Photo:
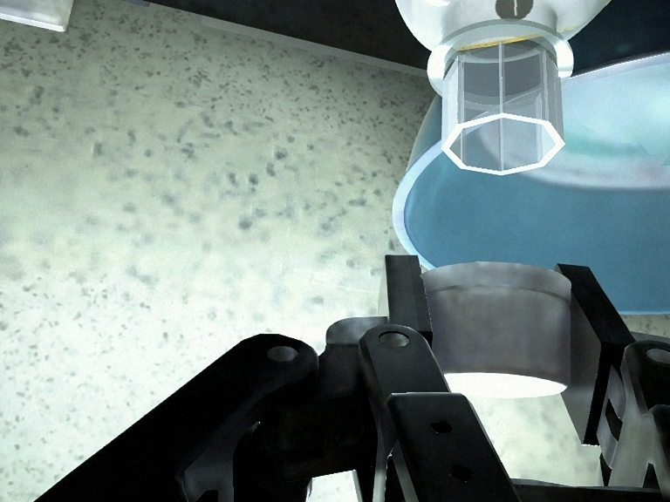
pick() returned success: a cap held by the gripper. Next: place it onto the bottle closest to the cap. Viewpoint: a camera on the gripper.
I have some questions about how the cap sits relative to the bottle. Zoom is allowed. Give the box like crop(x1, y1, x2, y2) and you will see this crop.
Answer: crop(280, 80, 670, 470)
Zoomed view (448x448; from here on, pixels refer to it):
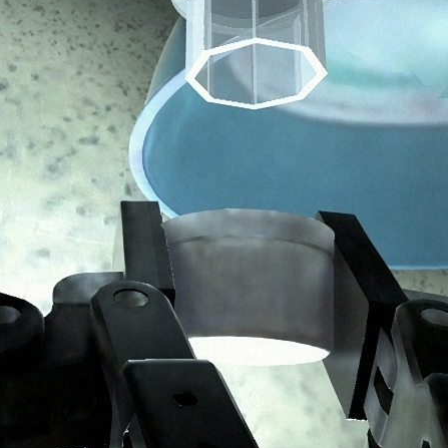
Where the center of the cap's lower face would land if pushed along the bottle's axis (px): (240, 80)
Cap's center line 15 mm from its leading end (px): (242, 313)
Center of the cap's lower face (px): (243, 231)
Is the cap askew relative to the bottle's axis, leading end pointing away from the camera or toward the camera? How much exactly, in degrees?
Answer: 7 degrees toward
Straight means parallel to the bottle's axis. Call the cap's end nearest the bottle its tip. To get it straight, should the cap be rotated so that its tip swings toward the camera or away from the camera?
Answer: Away from the camera
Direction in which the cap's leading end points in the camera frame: [0.07, -0.96, 0.28]
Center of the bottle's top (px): (255, 76)
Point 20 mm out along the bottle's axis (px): (257, 169)
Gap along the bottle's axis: 31.7 mm
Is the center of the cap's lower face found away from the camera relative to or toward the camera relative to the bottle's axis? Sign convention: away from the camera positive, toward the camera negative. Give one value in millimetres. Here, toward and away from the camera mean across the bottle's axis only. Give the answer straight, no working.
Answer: +1.3
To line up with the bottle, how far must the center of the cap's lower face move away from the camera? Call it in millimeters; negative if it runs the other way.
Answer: -1.3
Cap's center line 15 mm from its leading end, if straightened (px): (244, 311)
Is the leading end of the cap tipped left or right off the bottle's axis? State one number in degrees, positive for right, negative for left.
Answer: +2
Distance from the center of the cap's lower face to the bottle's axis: 3.1 mm
